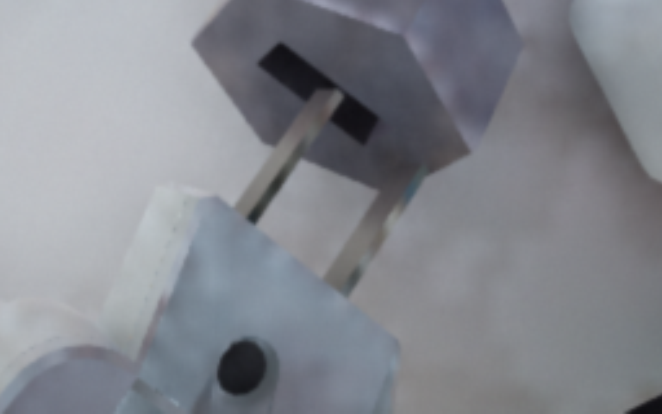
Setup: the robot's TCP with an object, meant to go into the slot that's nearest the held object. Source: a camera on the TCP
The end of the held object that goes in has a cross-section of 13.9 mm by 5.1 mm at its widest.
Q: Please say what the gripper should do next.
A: Swing the object's rear end 5° right and 17° to the near side, pivoting on its leading end. Turn it 10° counterclockwise, as seen from its rear end. Move the object 6.3 mm left and 1.5 mm to the far side. Then push it straight in.
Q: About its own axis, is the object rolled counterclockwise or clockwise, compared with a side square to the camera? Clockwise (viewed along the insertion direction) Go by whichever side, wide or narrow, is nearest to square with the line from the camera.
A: clockwise
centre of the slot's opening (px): (323, 95)
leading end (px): (373, 129)
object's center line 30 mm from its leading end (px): (205, 378)
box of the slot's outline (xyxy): [255, 41, 394, 147]
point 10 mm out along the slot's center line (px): (282, 167)
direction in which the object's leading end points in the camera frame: [0.57, -0.76, 0.30]
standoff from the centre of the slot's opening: 1.5 mm
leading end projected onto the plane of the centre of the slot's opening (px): (378, 118)
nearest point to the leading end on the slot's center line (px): (318, 105)
